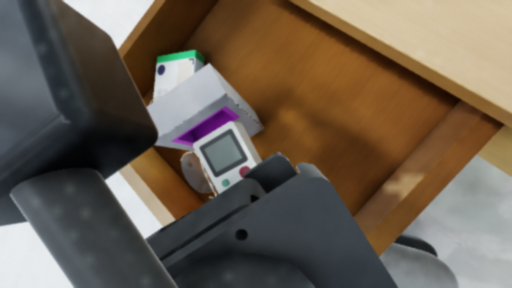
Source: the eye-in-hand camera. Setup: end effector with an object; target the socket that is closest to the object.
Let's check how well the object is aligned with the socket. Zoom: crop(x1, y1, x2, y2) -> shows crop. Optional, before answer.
crop(140, 60, 280, 200)
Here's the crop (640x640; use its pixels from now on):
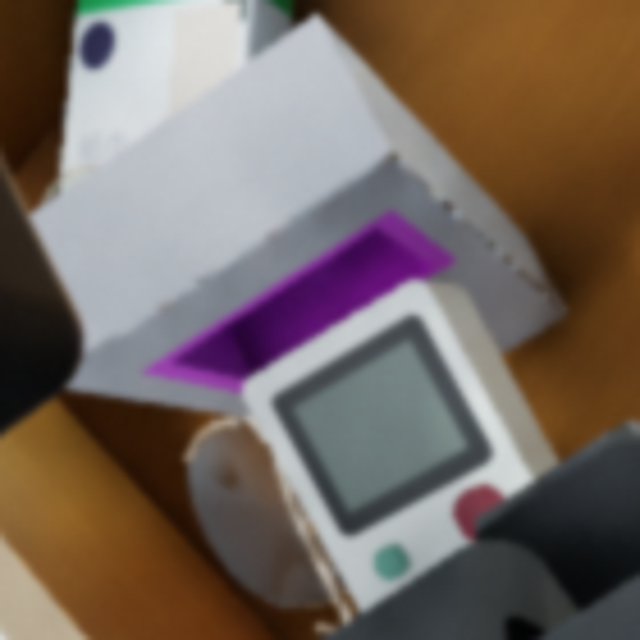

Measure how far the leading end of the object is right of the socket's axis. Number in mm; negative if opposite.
6

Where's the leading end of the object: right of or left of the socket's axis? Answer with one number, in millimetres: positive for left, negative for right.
-6

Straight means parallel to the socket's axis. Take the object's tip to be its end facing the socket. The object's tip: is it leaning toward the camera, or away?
toward

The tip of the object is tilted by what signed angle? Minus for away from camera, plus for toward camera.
+11°

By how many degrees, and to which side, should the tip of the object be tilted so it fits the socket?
2° to the right

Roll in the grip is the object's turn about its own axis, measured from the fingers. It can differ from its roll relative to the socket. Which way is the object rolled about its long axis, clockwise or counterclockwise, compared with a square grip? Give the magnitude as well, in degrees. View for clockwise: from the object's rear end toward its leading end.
counterclockwise, 6°

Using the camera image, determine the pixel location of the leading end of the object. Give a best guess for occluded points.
x=352, y=329

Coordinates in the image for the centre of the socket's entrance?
x=309, y=312

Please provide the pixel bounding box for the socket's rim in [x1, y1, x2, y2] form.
[168, 227, 435, 382]

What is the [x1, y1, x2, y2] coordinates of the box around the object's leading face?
[238, 274, 457, 384]

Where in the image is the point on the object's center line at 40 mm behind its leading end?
x=454, y=517

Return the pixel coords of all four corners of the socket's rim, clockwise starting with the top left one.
x=168, y=362, x=376, y=227, x=435, y=268, x=254, y=382

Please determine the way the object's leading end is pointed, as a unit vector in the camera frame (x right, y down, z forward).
[-0.48, -0.88, 0.03]

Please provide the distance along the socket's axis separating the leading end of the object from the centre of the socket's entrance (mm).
6 mm

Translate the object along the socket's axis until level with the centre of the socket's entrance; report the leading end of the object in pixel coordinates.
x=339, y=303

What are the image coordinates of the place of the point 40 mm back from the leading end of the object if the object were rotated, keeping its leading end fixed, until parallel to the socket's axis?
x=447, y=519
